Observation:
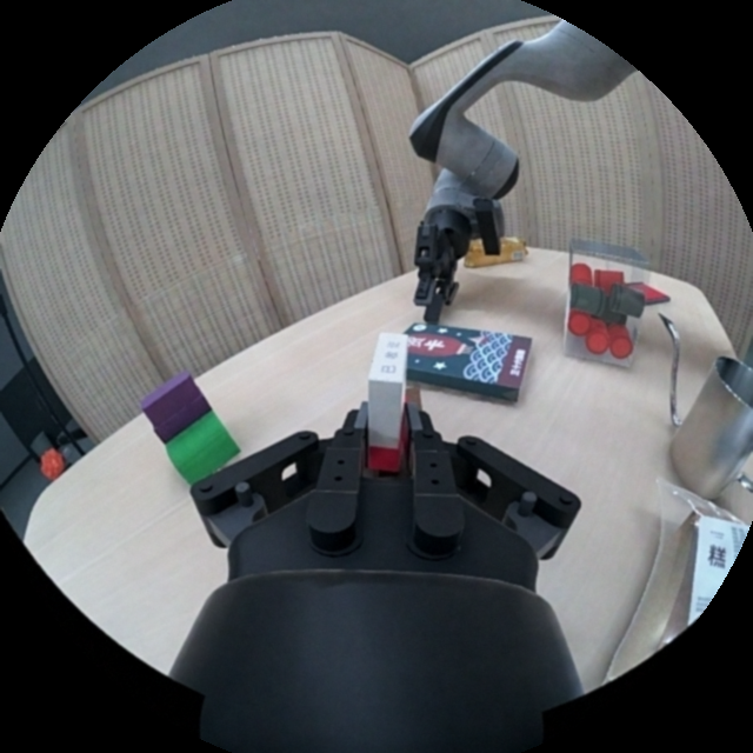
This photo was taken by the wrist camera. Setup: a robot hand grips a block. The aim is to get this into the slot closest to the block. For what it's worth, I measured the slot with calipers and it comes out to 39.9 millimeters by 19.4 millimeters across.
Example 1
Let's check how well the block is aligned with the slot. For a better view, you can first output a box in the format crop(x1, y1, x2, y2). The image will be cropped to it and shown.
crop(280, 330, 480, 530)
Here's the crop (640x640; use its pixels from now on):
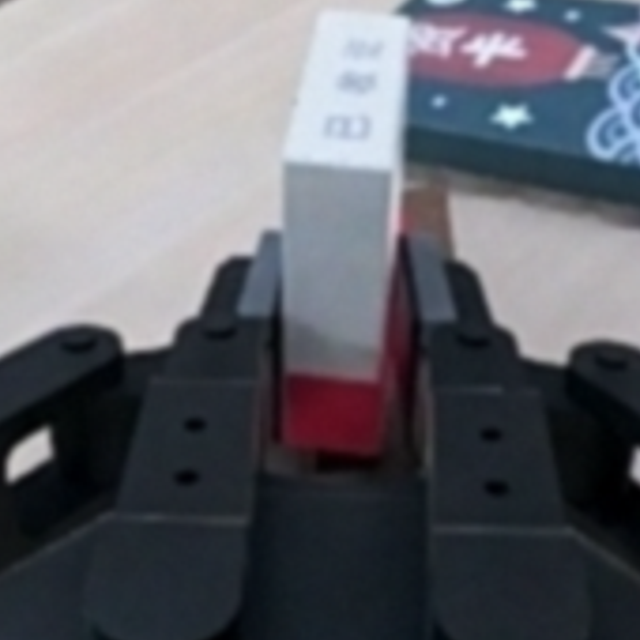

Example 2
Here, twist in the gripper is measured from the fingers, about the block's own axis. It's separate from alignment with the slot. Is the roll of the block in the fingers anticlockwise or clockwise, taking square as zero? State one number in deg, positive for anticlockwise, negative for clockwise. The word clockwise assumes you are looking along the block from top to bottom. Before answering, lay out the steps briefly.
Across its bottom, its midline runs from (295, 355) to (389, 366)
Square in the fingers, that would run from (295, 359) to (390, 362)
So it's rolled about 6° clockwise
Answer: -6

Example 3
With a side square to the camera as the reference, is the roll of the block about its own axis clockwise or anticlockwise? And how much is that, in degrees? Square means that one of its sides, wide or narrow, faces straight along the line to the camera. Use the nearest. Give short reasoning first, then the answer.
Across its bottom, its midline runs from (295, 355) to (389, 366)
Square to the camera, that would run from (295, 359) to (390, 362)
So it's rolled about 6° clockwise
Answer: 6° clockwise

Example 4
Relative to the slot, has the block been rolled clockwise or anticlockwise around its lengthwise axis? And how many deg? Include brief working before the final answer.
Across its bottom, its midline runs from (295, 355) to (389, 366)
Matched to the slot, that would run from (294, 360) to (390, 362)
So it's rolled about 7° clockwise
Answer: 7° clockwise

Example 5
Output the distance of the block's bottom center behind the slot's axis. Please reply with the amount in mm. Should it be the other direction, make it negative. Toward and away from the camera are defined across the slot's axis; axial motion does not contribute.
0.6

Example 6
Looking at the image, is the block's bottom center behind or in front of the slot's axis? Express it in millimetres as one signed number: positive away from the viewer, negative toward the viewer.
0.6

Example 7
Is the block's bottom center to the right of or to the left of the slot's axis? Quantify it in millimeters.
0.9 mm left

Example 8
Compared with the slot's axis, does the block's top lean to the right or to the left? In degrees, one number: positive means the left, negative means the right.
-10

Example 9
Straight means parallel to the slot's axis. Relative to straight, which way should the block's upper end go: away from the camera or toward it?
Its upper end should go away from the camera.

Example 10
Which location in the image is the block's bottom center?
(342, 361)

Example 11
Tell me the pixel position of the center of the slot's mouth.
(354, 385)

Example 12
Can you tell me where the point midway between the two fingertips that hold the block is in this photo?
(346, 297)

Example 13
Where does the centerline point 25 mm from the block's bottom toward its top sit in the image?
(345, 275)

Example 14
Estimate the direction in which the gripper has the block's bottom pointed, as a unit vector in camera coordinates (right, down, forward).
[0.01, 0.74, 0.67]

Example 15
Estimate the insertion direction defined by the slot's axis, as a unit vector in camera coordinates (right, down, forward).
[0.20, 0.81, 0.55]

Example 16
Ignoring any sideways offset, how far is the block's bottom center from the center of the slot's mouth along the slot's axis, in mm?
6.9 mm

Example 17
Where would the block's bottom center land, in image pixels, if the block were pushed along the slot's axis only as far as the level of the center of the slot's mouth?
(348, 384)

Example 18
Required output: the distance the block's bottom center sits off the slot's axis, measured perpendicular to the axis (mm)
1.1
